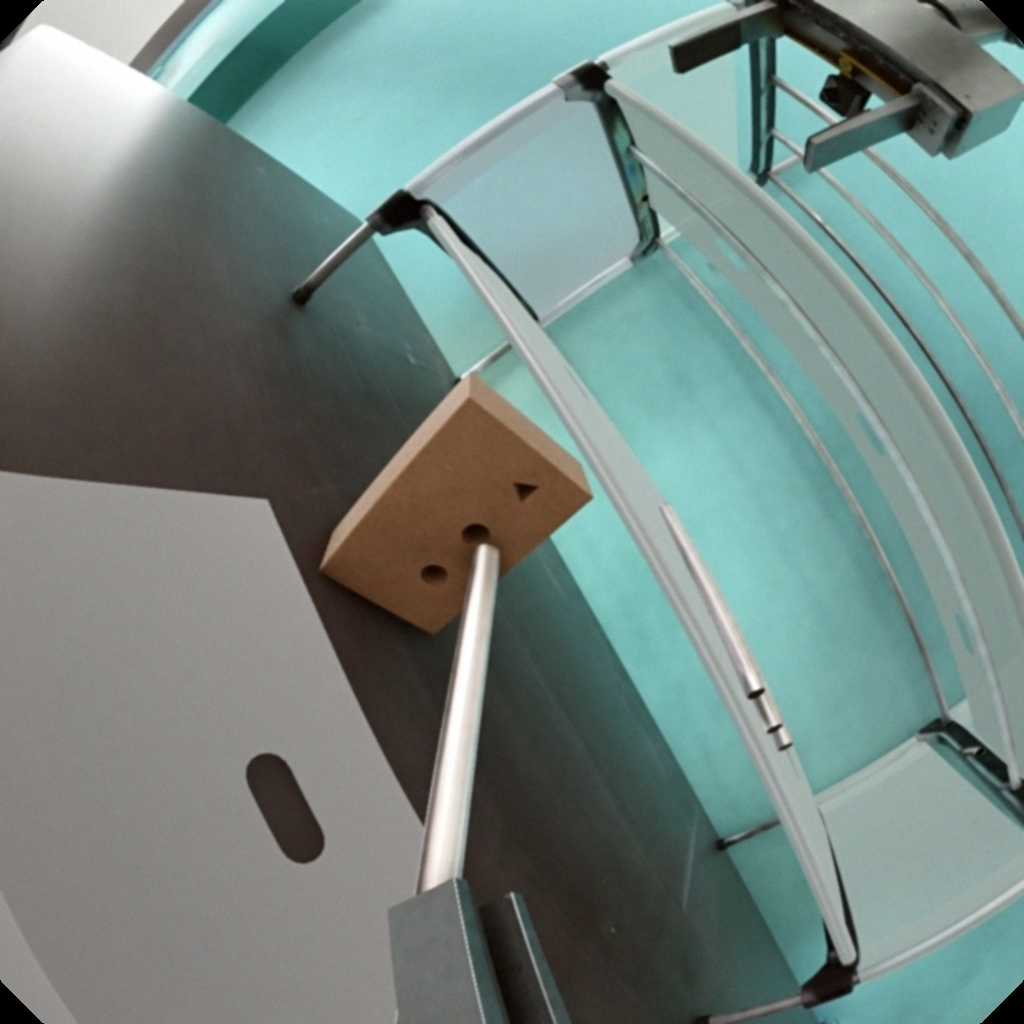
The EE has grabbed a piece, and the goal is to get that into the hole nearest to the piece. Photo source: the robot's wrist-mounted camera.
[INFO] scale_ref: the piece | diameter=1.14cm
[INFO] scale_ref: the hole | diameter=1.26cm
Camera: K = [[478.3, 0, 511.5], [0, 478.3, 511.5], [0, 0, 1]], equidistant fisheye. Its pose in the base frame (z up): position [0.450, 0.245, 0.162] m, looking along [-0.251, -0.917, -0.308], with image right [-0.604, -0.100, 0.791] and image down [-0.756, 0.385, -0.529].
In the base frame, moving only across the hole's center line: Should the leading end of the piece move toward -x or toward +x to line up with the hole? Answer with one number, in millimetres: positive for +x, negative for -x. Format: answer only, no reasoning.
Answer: 8.5
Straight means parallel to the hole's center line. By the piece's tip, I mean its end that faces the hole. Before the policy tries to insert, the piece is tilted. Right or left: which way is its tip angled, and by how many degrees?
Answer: Right, 7 degrees
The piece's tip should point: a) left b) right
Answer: a
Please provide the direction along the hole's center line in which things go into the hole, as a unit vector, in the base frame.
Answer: [0.27, -0.96, 0.00]
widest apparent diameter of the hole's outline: 30 px
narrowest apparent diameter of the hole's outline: 23 px
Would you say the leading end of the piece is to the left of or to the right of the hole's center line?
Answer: right
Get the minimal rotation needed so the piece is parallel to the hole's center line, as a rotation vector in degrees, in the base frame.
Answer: [6, 2, 4]
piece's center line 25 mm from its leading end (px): [480, 595]
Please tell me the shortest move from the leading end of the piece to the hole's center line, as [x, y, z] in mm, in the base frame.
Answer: [8.5, 2.3, 1.3]
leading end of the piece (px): [487, 554]
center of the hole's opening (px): [476, 535]
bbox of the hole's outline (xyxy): [461, 523, 490, 547]
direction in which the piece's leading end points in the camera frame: [0.06, -0.58, 0.81]
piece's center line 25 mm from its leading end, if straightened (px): [488, 595]
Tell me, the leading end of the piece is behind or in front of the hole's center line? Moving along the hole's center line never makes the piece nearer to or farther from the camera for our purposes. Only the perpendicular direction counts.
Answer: behind
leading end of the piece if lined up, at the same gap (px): [476, 540]
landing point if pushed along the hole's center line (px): [486, 549]
